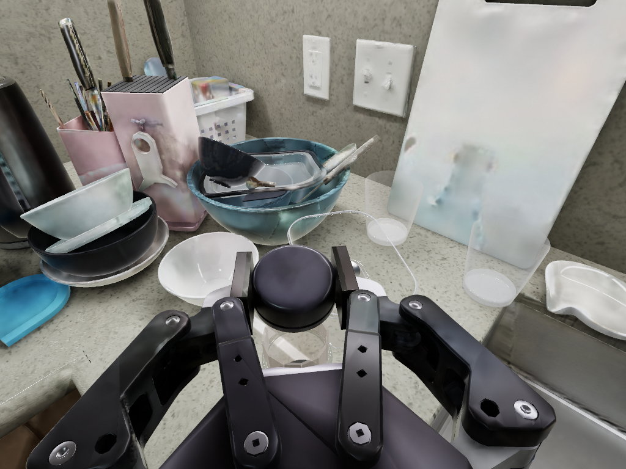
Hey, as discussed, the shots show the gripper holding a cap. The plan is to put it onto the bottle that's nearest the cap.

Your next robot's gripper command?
Swing the cap's top 11° away from the viewer, pivoting on its bottom. Move the cap 0.5 mm to the left and 6.2 mm toward the viewer. Then slide it straight on.

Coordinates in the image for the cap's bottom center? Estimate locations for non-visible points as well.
(294, 295)

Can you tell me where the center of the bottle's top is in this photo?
(295, 335)

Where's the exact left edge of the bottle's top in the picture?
(261, 338)

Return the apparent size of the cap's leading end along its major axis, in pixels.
83 px

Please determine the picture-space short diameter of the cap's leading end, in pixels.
70 px

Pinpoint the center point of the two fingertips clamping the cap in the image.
(292, 262)

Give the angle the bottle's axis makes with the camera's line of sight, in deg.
37°

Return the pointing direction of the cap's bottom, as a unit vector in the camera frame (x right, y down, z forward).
[-0.02, 0.68, 0.74]

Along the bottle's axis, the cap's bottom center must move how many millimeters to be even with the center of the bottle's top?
24.0 mm

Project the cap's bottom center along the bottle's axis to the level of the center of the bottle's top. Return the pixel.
(296, 326)

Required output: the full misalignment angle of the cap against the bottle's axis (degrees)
11°
